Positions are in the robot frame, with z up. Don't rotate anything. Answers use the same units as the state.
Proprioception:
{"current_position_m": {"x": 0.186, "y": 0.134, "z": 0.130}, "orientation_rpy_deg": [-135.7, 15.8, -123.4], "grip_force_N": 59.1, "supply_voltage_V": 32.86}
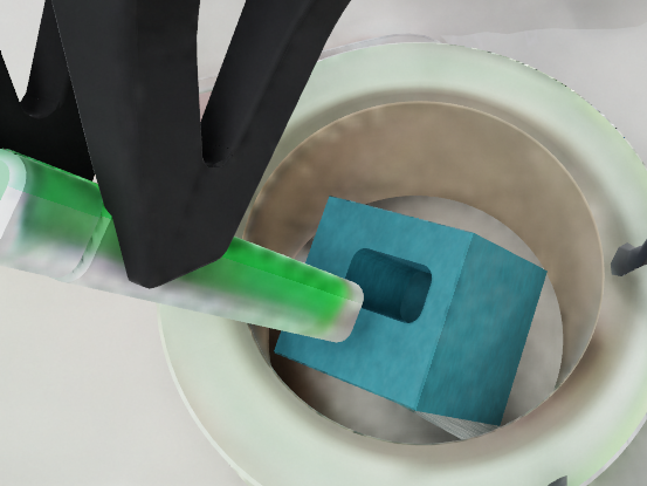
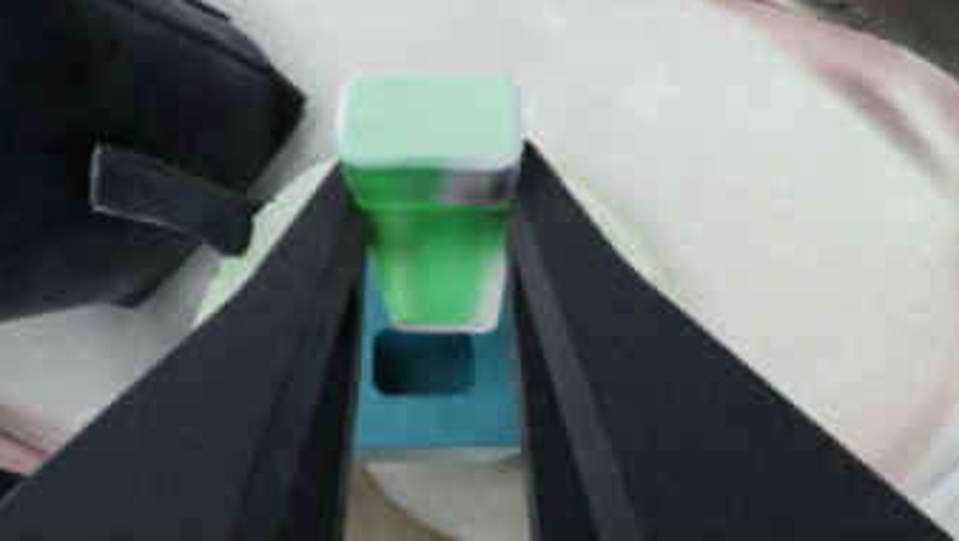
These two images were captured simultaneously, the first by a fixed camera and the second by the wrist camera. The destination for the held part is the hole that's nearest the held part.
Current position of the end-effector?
{"x": 0.186, "y": 0.134, "z": 0.130}
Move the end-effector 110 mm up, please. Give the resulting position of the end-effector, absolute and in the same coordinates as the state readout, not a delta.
{"x": 0.186, "y": 0.134, "z": 0.240}
